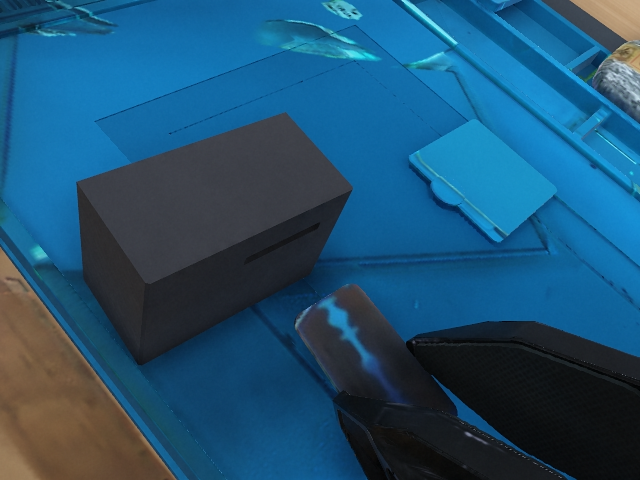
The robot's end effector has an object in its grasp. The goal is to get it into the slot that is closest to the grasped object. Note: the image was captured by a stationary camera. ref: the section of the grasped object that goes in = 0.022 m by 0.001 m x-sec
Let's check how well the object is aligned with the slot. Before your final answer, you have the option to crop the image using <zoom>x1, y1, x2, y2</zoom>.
<zoom>190, 110, 510, 430</zoom>
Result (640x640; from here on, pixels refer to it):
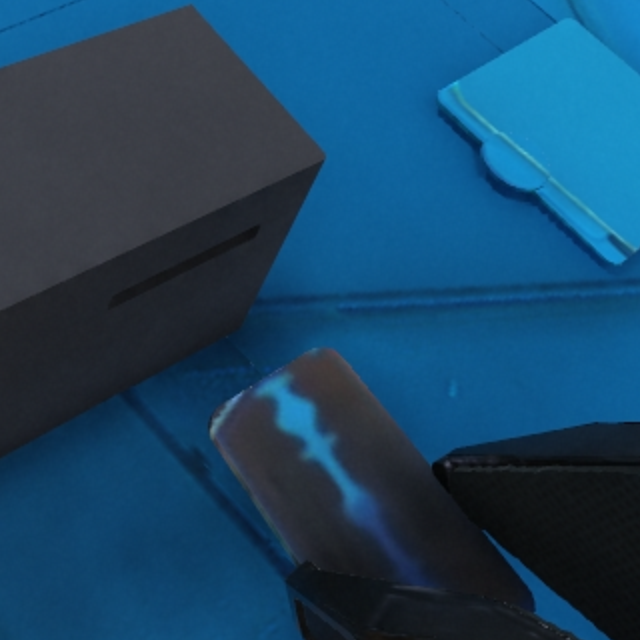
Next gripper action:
Tilt the object's rear end 3.1 degrees to the right and 4.9 degrees toward the viewer, pivoting on its leading end. Shift the object 1.0 mm to the right and 4.8 mm away from the viewer. Then guide it straight in.
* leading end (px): [266, 376]
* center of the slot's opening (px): [187, 265]
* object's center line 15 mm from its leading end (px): [342, 482]
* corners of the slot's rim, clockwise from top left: [111, 296], [262, 222], [255, 237], [106, 310]
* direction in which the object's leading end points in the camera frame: [-0.58, -0.78, 0.24]
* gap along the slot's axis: 18.8 mm
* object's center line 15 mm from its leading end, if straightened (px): [347, 477]
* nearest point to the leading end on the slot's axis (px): [278, 378]
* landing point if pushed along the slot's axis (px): [172, 259]
